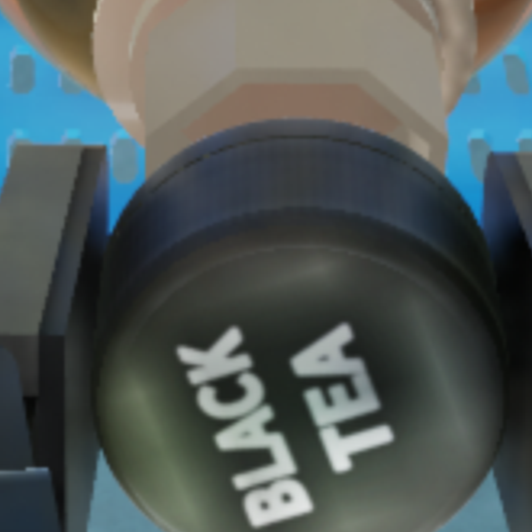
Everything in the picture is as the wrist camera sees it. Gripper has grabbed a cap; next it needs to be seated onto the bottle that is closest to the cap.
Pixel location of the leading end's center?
[296, 295]

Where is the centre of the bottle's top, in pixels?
[293, 186]

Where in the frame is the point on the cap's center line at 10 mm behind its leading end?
[298, 363]

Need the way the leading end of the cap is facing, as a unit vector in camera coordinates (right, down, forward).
[0.02, -0.38, 0.93]

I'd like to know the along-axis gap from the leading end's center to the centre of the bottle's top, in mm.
6.3

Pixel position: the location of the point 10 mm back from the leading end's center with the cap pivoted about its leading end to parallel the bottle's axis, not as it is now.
[302, 392]

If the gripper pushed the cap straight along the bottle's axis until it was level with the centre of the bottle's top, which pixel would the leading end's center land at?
[292, 239]

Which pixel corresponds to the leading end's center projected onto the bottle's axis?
[297, 242]

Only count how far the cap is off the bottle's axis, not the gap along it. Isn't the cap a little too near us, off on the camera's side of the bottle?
No

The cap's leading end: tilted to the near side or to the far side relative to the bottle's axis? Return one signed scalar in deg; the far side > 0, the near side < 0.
15

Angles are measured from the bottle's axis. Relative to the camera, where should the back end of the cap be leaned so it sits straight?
Away from the camera
